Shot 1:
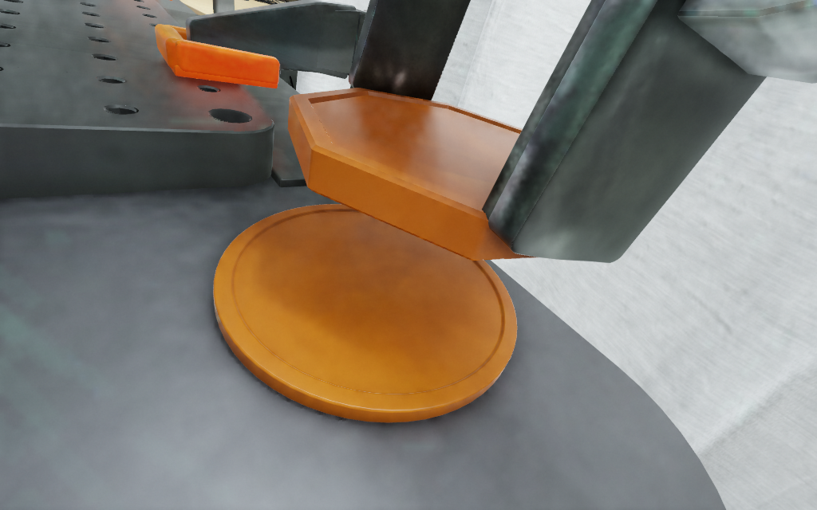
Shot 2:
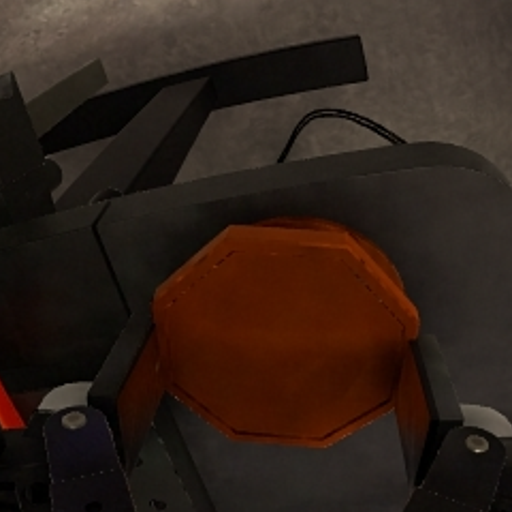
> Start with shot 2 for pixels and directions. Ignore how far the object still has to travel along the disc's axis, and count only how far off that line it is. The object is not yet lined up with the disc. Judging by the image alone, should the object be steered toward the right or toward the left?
Toward the right

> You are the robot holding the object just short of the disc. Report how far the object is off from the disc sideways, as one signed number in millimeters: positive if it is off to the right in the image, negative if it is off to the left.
-3.5 mm

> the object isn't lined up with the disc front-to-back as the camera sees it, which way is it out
forward, toward the camera

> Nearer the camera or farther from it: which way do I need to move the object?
Farther from it.
